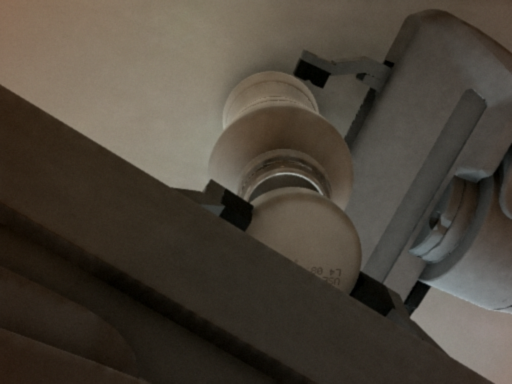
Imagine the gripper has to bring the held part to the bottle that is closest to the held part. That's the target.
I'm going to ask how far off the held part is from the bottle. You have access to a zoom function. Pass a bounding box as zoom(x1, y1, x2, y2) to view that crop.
zoom(160, 90, 450, 380)
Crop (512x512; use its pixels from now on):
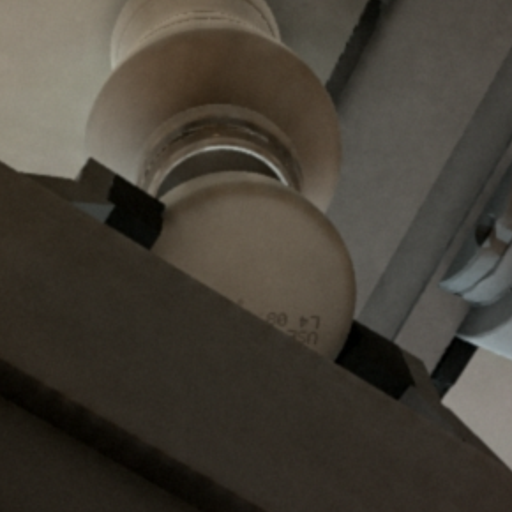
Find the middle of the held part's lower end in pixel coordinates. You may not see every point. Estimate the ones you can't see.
(231, 281)
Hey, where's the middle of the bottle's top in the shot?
(221, 214)
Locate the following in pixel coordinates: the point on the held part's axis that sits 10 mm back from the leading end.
(239, 295)
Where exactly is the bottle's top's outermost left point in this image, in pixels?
(145, 226)
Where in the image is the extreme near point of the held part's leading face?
(212, 173)
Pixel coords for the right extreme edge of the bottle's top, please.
(298, 202)
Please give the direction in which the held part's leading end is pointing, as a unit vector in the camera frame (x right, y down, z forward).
[-0.06, -0.13, 0.99]
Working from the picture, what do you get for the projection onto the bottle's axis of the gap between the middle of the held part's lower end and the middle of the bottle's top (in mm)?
41.0
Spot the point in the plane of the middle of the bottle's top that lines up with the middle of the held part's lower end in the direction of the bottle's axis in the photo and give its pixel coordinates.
(218, 198)
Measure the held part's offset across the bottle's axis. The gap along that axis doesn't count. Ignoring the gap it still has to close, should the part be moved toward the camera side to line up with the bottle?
No
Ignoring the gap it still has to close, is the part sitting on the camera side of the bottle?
Yes
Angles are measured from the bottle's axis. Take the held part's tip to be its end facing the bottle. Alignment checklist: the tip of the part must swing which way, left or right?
right
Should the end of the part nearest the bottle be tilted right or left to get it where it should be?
right
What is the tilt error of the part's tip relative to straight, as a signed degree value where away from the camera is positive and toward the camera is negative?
+12°
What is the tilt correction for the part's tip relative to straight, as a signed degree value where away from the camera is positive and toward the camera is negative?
-12°
